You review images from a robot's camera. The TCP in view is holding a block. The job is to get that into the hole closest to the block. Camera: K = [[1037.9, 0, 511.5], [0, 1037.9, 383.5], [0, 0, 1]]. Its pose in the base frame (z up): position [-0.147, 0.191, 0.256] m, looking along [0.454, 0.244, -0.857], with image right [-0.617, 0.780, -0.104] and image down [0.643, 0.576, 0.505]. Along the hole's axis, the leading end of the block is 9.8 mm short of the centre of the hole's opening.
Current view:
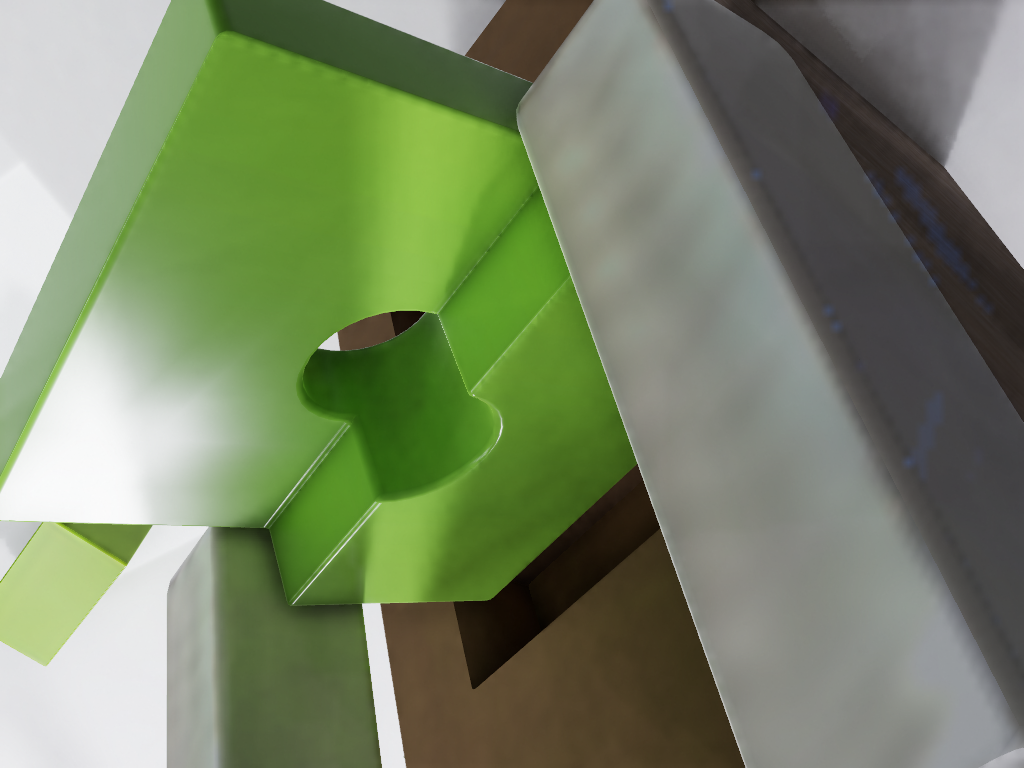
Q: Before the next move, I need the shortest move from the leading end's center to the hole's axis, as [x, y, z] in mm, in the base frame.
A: [11.3, 0.6, 1.4]

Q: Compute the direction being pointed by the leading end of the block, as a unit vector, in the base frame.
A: [-0.11, 0.81, -0.57]

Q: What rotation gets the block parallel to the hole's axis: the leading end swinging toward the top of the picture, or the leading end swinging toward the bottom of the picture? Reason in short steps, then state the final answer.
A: Leading end at x=600, y=400
50 mm back along its center line: x=194, y=342
If it were straight, that would be at x=210, y=224
The difference has a component of 114.9 px toward the bottom of the picture
At about 11.22 px/mm, that's 114.9 / 11.22 = 10.2 mm
Its back end leans asin(10.2 / 50) = 12° that way, so its leading end points toward the top of the picture
Final answer: Down

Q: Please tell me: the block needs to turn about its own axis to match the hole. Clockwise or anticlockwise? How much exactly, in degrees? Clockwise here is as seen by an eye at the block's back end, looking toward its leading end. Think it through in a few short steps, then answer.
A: Across its leading end, its midline runs from x=569, y=337 to x=633, y=469
Matched to the hole, that would run from x=566, y=341 to x=637, y=465
So it's rolled about 4° clockwise
Final answer: 4° anticlockwise

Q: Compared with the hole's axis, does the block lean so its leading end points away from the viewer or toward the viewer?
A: Away

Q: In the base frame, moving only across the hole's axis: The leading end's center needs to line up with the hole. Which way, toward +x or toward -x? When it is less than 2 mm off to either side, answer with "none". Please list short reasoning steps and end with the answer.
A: Move toward the bottom of the picture ≈ 10.1 mm, along [0.82, 0.23, 0.53]
Move away from the viewer ≈ 5.2 mm, along [0.57, -0.32, -0.75]
x: 10.1 × 0.82 + 5.2 × 0.57 = 11.2 mm
Final answer: +x

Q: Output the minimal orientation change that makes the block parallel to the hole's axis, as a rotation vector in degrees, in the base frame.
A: [12, -3, -6]

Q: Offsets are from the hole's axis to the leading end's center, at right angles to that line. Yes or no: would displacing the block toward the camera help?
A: No

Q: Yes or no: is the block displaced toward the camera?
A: Yes
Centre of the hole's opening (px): x=600, y=490
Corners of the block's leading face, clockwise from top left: x=731, y=158, x=823, y=294, x=490, y=602, x=444, y=474
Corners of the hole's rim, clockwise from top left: x=444, y=559, x=739, y=269, x=815, y=393, x=472, y=691
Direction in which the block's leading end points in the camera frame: [0.76, 0.11, 0.64]
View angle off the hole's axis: 49°
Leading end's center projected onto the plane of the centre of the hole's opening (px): x=656, y=425
